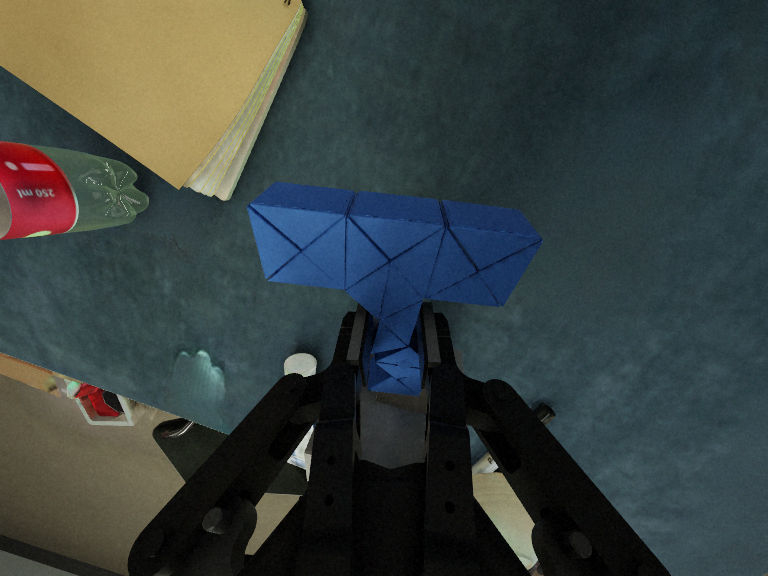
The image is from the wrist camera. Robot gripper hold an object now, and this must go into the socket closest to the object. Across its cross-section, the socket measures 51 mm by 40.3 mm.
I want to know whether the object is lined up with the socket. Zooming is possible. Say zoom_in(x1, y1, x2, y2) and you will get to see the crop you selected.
zoom_in(160, 40, 580, 460)
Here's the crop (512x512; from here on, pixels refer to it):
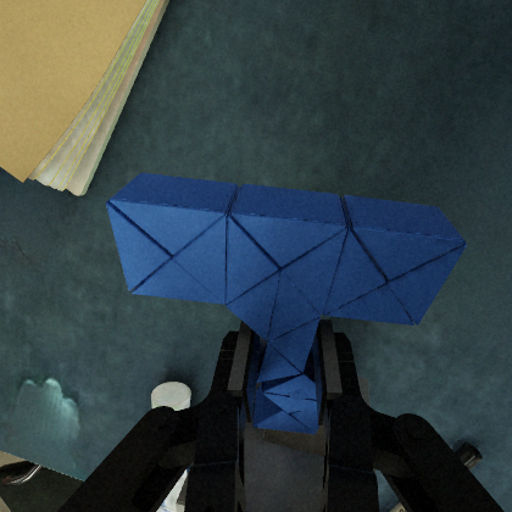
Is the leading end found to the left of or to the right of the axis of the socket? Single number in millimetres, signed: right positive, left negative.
-12
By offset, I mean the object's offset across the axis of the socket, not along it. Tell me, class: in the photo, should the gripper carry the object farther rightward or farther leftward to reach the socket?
It should carry it farther rightward.
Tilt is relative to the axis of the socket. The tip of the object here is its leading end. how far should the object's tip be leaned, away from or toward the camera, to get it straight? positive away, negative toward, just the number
-6°
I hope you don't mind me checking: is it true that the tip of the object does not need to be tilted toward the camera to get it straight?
No
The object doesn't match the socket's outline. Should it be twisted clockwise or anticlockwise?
clockwise
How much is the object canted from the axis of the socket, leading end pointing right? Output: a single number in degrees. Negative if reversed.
+1
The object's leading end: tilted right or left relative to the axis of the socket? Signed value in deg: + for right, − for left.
+1
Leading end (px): (287,393)
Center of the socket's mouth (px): (305,408)
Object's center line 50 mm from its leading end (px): (300,334)
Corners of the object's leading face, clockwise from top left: (262,358), (313,363), (317,435), (255,429)
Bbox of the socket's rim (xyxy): [262, 368, 340, 460]
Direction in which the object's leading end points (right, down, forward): [-0.09, 0.75, 0.66]
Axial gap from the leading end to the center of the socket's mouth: 7 mm
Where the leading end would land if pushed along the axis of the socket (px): (285,400)
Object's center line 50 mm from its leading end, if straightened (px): (304,327)
